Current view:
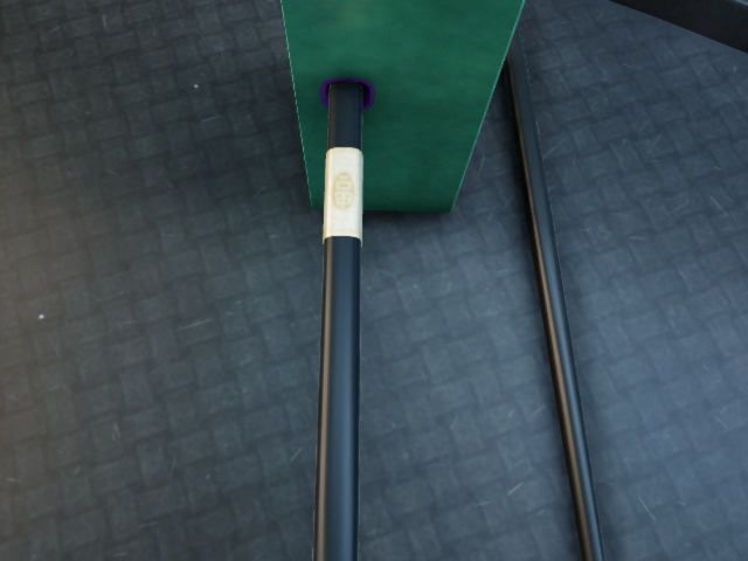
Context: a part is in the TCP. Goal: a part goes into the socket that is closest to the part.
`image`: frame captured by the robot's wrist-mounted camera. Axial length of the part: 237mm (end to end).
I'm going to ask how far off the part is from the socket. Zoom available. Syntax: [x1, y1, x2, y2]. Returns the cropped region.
[250, 20, 450, 220]
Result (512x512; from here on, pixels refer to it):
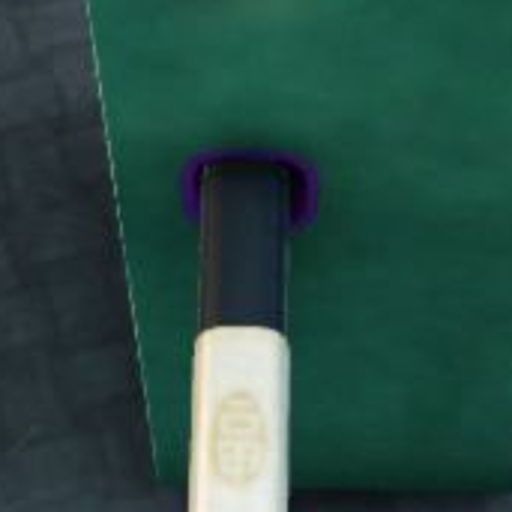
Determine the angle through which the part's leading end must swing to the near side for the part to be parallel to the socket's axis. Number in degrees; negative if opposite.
3
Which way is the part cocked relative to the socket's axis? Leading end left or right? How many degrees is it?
left, 1°
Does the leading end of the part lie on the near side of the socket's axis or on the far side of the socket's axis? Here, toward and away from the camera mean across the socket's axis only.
near side
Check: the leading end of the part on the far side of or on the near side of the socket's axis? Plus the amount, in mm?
near side, 3.3 mm
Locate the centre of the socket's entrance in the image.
(250, 193)
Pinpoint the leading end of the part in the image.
(245, 178)
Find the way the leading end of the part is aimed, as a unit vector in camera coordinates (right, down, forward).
[0.00, -0.93, 0.37]
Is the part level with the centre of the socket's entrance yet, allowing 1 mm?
yes
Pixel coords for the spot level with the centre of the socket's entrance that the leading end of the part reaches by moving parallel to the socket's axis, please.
(246, 169)
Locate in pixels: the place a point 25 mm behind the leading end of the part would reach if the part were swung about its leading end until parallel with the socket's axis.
(236, 444)
